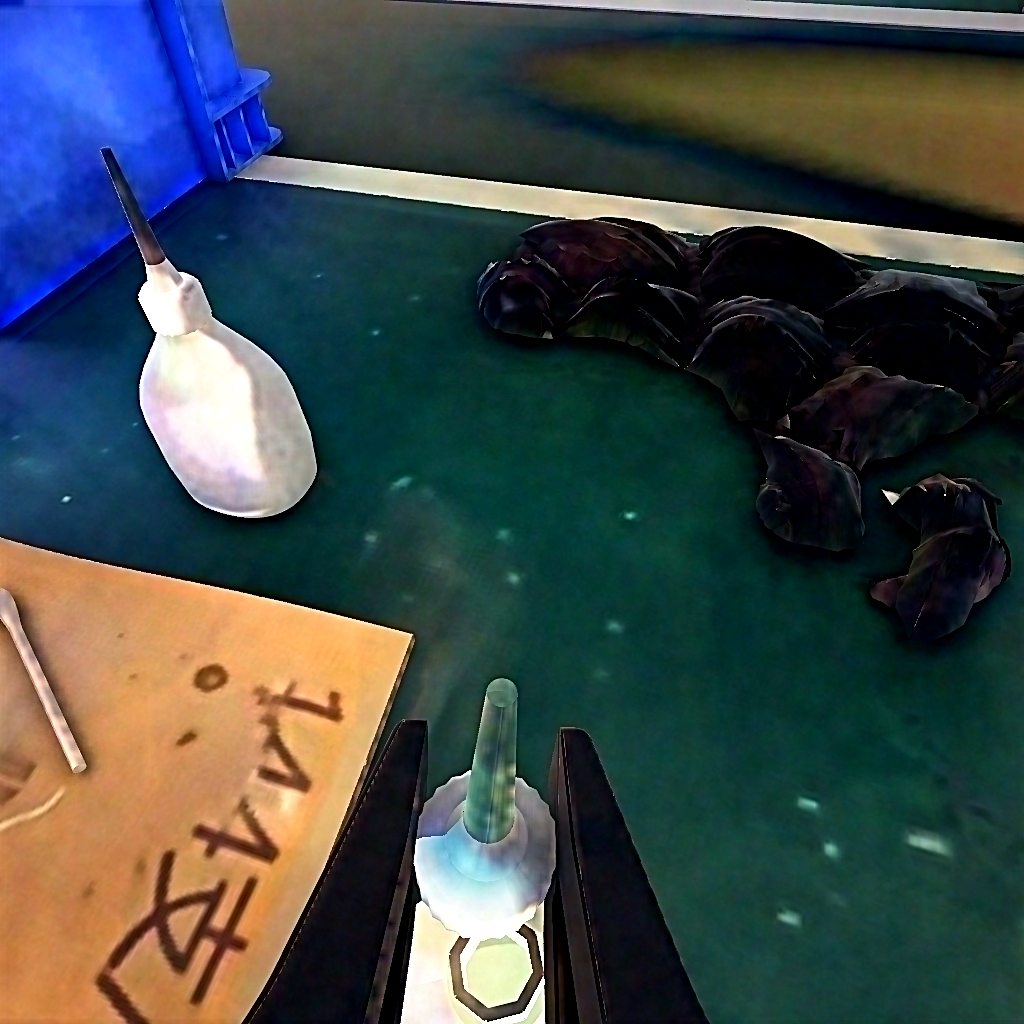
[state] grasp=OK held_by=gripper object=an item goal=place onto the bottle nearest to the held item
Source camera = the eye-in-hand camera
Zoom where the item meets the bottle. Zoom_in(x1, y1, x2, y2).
zoom_in(260, 634, 650, 1024)
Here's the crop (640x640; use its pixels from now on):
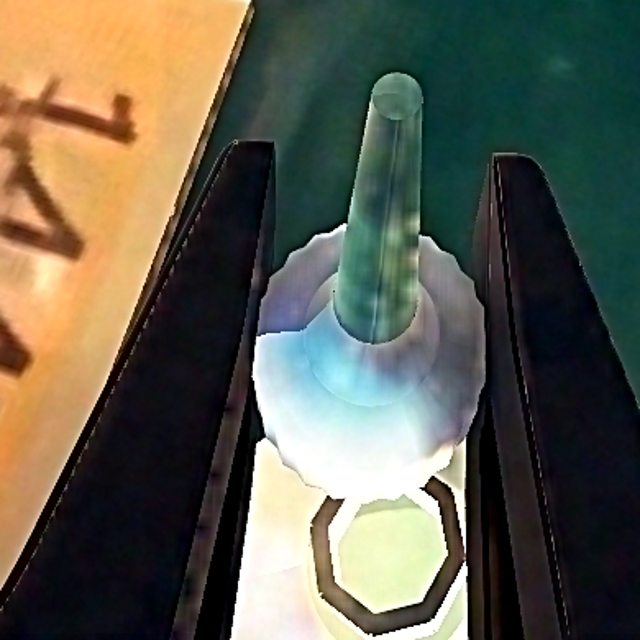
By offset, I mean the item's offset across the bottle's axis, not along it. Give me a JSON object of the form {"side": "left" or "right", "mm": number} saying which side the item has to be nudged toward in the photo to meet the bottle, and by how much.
{"side": "right", "mm": 0.8}
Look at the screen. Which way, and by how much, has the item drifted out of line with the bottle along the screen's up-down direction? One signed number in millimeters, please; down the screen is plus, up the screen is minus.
-8.2 mm
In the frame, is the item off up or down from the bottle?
up
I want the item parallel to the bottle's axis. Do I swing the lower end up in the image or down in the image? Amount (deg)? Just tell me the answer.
down, 1°
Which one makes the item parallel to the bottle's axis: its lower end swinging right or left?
right
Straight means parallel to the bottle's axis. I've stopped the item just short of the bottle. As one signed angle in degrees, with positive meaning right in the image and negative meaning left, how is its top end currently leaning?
5°
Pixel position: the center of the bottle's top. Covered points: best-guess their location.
(386, 541)
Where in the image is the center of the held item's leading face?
(366, 377)
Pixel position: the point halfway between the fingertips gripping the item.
(378, 185)
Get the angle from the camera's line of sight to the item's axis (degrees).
14°
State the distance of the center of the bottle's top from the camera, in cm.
11.0 cm
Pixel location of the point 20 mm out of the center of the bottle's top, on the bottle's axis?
(369, 488)
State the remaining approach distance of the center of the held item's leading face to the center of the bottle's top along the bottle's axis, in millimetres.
Unclear when looking along the axis: probably 10 to 22 mm. A look from the side would help.
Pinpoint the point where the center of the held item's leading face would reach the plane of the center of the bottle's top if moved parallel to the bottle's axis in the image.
(378, 425)
